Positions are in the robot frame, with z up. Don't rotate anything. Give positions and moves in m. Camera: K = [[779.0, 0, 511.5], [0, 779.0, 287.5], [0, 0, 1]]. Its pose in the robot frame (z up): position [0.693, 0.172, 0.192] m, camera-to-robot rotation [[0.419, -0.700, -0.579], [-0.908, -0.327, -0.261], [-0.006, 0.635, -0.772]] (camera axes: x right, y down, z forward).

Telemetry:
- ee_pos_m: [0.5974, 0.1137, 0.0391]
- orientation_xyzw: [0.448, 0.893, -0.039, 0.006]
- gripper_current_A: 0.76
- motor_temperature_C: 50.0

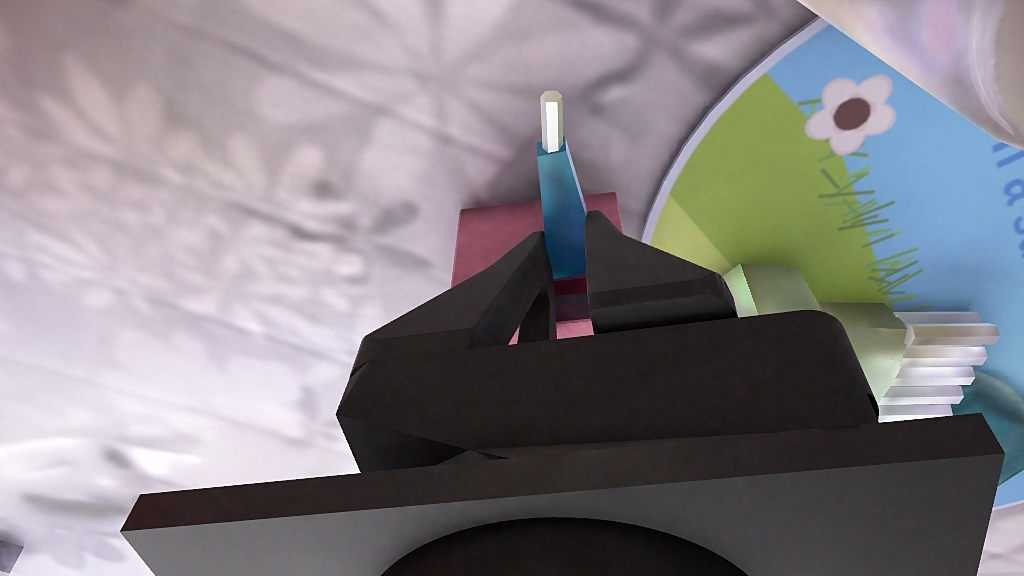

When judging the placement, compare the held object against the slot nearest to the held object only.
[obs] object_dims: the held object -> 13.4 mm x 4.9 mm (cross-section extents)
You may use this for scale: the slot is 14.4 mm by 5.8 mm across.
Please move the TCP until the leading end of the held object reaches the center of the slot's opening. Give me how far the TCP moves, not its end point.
[-0.0018, -0.0015, 0.0038]
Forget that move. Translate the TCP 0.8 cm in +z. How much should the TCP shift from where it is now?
[0.0000, 0.0000, 0.0080]
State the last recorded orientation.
[0.448, 0.893, -0.039, 0.006]
